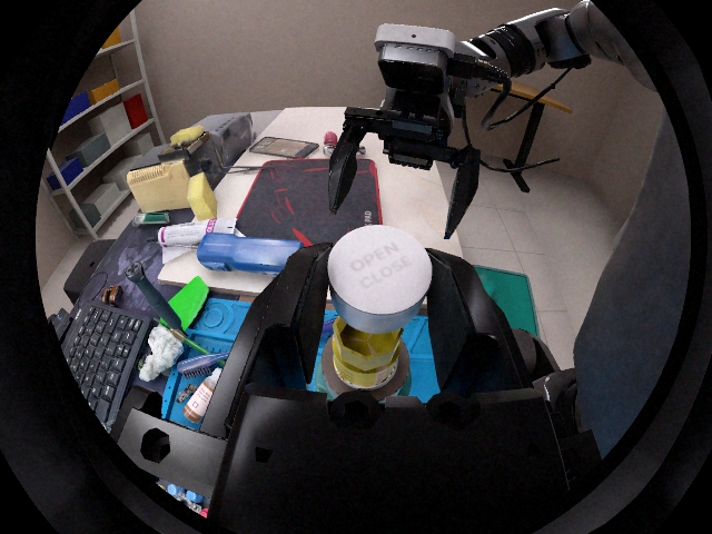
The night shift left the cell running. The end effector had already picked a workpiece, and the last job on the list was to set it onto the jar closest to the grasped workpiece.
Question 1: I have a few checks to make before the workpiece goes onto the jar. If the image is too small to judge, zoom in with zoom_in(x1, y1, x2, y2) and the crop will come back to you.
zoom_in(310, 220, 470, 380)
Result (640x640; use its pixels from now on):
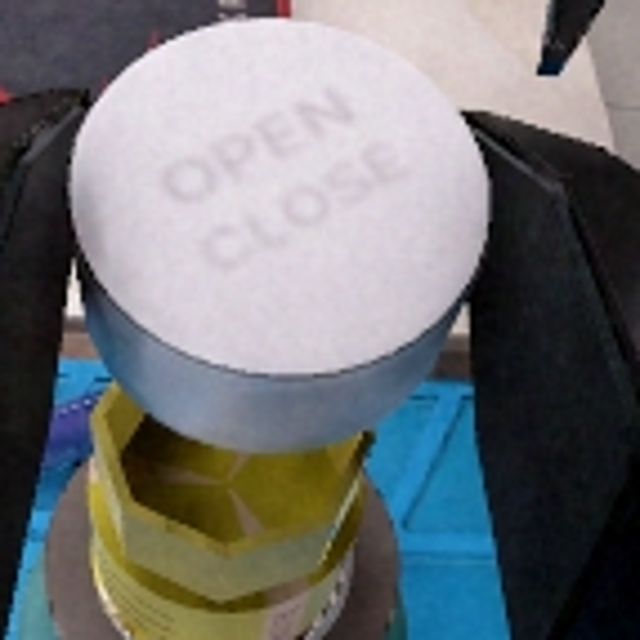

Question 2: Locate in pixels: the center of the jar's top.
(233, 425)

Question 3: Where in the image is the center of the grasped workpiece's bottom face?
(267, 277)

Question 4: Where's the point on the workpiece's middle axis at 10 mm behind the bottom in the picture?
(275, 223)

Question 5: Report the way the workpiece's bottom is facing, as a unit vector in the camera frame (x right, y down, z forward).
[0.00, 0.53, 0.85]

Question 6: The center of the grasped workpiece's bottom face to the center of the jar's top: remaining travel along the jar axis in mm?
21.7 mm

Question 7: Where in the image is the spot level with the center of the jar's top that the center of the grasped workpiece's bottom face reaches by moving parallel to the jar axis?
(252, 393)

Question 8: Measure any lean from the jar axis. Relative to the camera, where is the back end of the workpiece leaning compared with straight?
Toward the camera

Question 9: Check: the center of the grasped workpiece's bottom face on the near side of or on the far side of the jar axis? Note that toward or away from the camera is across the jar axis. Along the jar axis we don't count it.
far side
